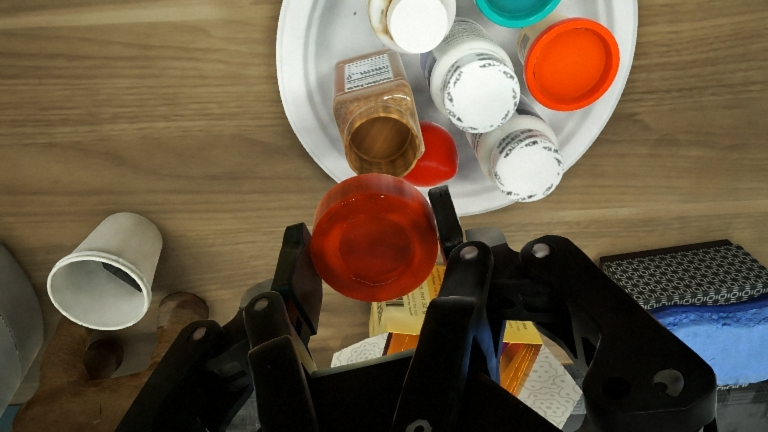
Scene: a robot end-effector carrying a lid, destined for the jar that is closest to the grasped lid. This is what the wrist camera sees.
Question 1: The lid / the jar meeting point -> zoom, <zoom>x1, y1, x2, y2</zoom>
<zoom>230, 20, 520, 310</zoom>
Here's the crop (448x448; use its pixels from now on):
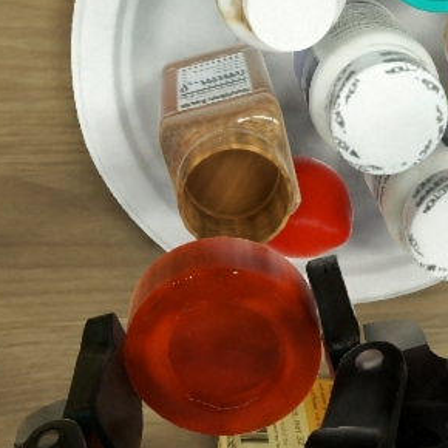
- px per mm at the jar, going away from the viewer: 2.9
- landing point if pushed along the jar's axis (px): (212, 188)
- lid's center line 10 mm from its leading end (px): (223, 345)
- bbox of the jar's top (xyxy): [177, 145, 293, 251]
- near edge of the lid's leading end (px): (213, 236)
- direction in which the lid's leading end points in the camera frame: [-0.02, -0.49, 0.87]

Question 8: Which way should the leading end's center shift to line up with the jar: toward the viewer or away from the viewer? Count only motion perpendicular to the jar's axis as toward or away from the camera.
away

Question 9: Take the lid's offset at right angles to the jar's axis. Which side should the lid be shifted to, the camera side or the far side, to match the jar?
The far side, 5.0 mm.
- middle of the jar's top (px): (235, 200)
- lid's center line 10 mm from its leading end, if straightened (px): (225, 346)
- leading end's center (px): (223, 322)

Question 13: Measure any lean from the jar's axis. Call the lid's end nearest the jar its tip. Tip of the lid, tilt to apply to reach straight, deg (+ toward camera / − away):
3°

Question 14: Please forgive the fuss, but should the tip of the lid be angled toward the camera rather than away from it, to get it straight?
Yes

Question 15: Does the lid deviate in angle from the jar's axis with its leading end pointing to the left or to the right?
right
